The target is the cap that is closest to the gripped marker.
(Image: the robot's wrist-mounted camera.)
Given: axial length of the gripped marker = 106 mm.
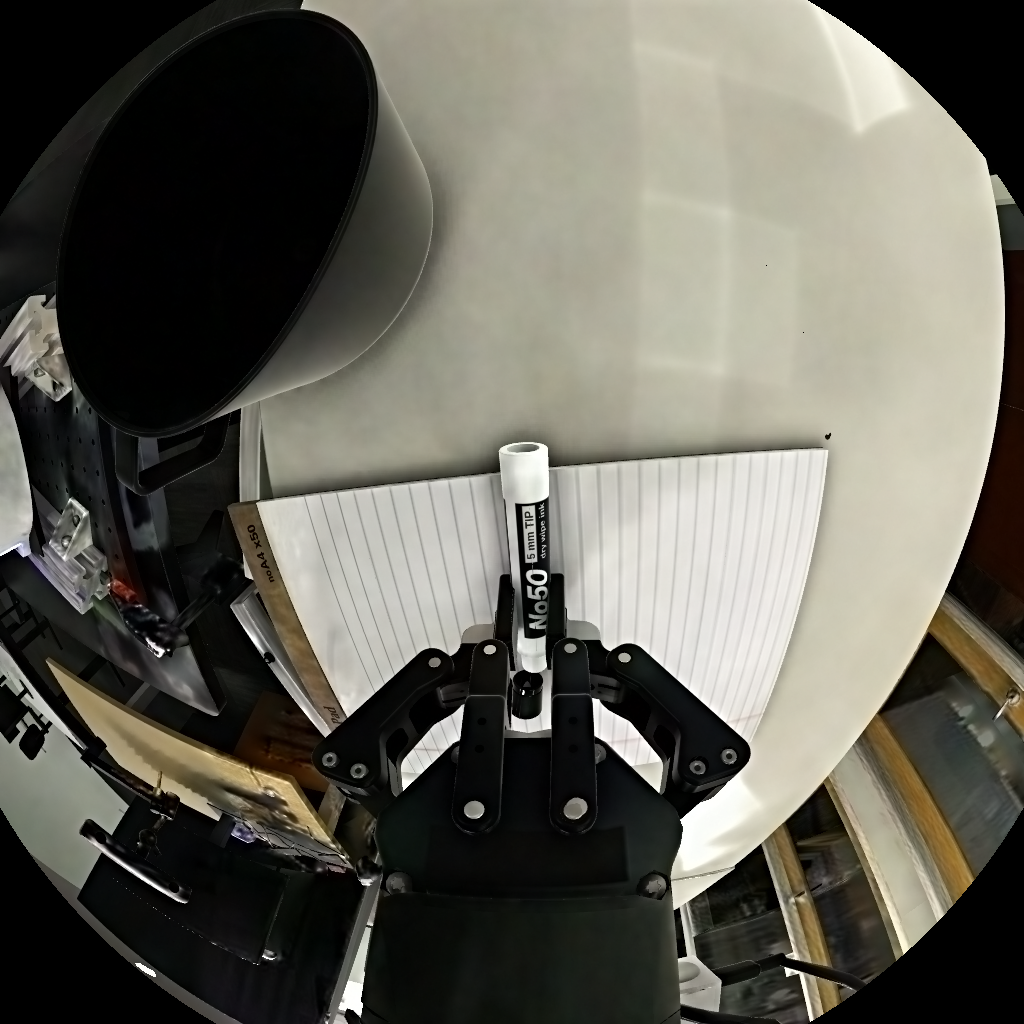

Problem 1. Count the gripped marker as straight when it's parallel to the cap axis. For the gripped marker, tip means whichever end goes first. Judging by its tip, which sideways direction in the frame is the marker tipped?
Right
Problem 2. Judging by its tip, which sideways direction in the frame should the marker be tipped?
Left
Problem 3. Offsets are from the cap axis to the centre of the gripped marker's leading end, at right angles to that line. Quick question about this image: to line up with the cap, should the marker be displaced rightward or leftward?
It should be displaced leftward.
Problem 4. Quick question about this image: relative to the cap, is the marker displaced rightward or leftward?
It's displaced rightward.
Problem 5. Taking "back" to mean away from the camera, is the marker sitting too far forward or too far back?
too far forward
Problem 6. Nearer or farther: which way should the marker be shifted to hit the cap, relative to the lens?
Farther
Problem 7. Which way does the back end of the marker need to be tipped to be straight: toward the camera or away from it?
The back end needs to be tipped away from the camera.
